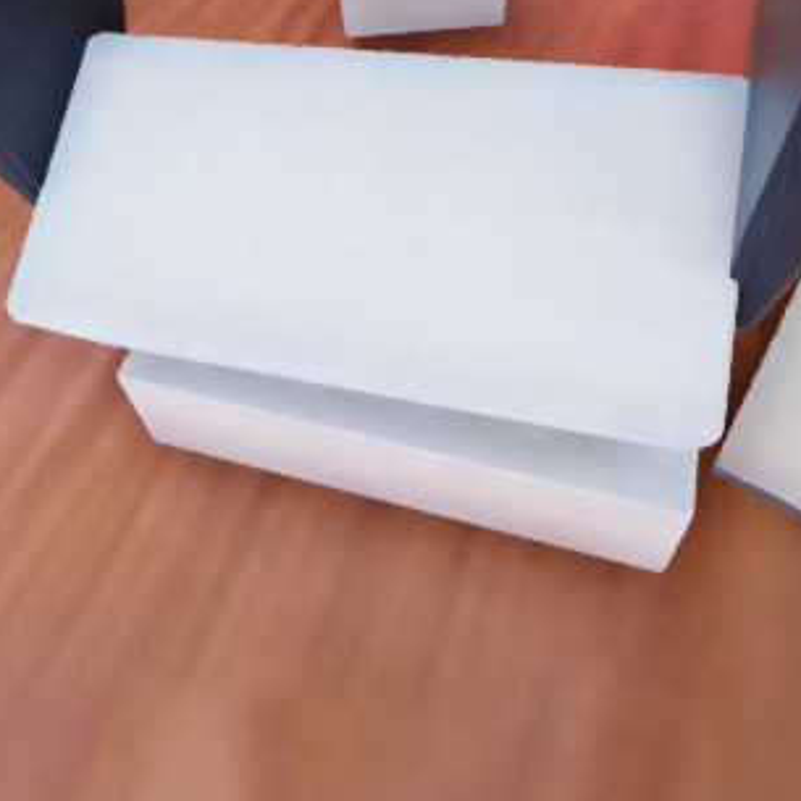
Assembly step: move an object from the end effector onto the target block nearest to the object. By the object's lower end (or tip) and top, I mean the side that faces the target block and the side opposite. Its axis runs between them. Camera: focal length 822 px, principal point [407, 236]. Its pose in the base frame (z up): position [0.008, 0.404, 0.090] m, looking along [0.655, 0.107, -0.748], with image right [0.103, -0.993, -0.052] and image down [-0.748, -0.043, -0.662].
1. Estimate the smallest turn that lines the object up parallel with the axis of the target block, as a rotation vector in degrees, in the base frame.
[8, 26, 0]
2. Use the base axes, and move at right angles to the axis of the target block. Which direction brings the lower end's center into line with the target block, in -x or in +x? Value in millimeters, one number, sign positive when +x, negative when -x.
0
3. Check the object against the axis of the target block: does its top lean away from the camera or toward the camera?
toward
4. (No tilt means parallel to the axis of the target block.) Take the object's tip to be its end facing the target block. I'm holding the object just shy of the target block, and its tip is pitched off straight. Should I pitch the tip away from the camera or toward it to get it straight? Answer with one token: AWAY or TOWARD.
TOWARD
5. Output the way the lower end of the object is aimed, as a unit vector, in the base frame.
[0.43, -0.14, -0.89]
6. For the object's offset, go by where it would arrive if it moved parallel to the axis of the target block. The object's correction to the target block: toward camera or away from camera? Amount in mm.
Toward camera, 1 mm.
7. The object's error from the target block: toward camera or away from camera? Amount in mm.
Away from camera, 1 mm.
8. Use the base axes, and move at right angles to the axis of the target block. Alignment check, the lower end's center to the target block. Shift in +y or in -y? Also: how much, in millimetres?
2 mm -y
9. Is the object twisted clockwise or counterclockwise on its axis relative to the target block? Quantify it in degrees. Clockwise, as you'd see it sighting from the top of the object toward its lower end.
1° counterclockwise
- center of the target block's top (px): [419, 323]
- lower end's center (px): [394, 248]
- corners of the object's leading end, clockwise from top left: [163, 93], [734, 143], [701, 455], [93, 341]
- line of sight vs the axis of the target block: 35°
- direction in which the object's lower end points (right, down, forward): [0.23, 0.27, 0.94]
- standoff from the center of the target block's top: 12 mm
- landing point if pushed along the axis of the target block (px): [401, 320]
